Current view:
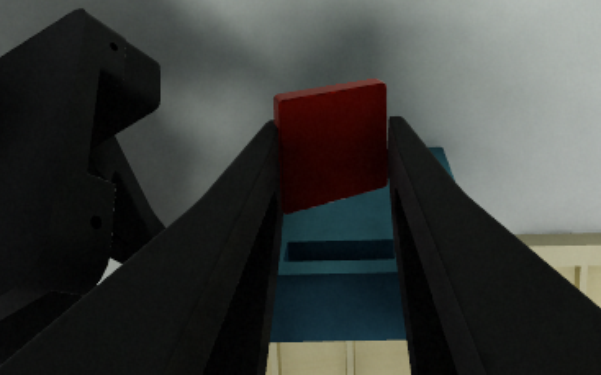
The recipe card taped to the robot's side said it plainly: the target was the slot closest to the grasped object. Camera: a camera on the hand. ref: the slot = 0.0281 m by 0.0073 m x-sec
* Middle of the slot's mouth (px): (339, 250)
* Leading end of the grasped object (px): (335, 196)
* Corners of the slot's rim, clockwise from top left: (287, 241), (393, 239), (395, 259), (283, 261)
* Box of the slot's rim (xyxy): [283, 239, 395, 261]
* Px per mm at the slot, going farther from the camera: 2.7
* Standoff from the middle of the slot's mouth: 22 mm
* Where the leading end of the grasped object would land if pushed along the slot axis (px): (338, 283)
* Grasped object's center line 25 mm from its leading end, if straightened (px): (330, 90)
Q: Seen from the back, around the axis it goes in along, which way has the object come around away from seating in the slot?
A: Counterclockwise
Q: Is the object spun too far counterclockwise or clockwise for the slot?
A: Counterclockwise
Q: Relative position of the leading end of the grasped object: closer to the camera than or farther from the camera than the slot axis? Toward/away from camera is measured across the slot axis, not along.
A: Closer
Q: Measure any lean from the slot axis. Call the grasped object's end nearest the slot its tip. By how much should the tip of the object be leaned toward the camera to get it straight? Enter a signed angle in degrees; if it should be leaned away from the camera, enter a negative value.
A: -1.9°
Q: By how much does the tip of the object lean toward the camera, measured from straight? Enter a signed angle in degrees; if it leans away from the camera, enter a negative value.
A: 1.9°
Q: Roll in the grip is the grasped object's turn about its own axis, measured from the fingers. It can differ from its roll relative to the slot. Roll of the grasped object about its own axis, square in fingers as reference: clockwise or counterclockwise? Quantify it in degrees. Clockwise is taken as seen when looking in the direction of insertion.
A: Counterclockwise, 23.7°
